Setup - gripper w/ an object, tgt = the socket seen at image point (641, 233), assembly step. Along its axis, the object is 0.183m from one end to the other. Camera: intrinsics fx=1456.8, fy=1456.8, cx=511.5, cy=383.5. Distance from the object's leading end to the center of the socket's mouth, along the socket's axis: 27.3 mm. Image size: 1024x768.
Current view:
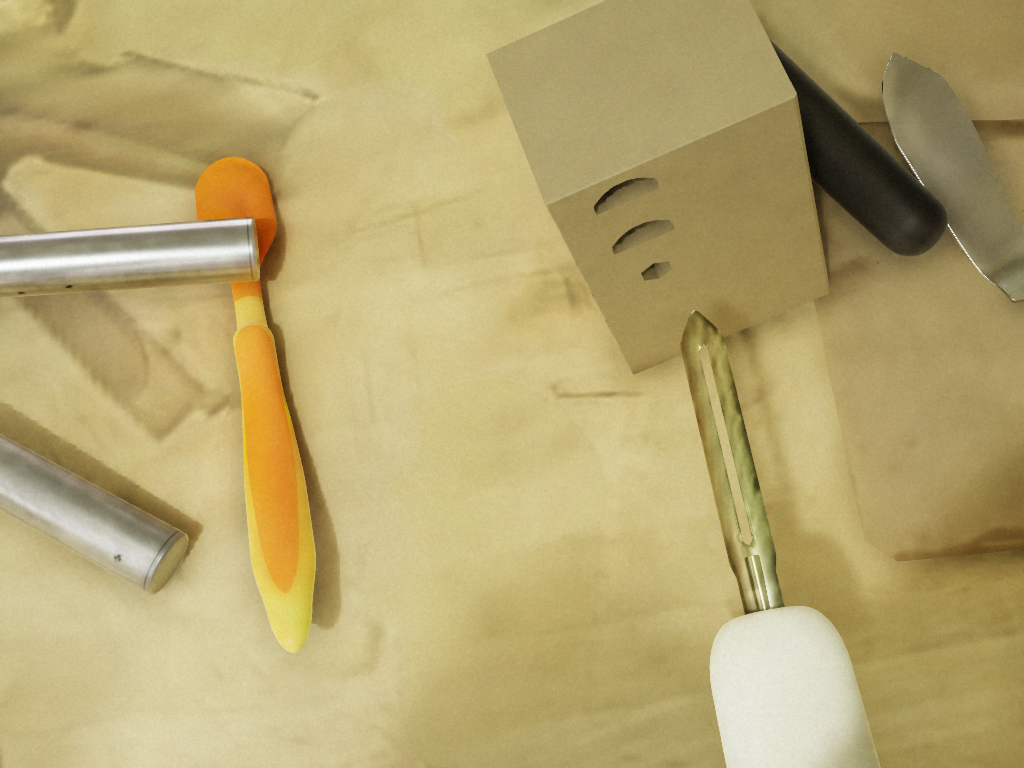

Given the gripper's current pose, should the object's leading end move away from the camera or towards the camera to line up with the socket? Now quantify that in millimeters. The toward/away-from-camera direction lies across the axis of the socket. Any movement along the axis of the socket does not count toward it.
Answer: away, 7 mm

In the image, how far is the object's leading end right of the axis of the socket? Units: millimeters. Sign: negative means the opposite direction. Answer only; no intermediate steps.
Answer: +4

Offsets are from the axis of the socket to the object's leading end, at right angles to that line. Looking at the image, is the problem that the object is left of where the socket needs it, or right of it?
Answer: It's right of it.

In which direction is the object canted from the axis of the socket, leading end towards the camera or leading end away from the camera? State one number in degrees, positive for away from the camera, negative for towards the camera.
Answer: -1.4

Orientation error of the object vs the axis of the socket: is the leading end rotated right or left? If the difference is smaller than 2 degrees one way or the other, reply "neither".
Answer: right

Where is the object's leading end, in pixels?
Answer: (694, 310)

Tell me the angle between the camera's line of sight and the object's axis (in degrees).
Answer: 65.8 degrees

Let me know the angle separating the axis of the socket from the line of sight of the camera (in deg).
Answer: 60.5 degrees

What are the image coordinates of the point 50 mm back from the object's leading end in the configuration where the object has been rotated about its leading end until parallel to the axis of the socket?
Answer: (780, 510)

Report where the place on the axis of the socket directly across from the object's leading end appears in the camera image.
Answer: (682, 330)

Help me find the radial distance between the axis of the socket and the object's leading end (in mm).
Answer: 8 mm
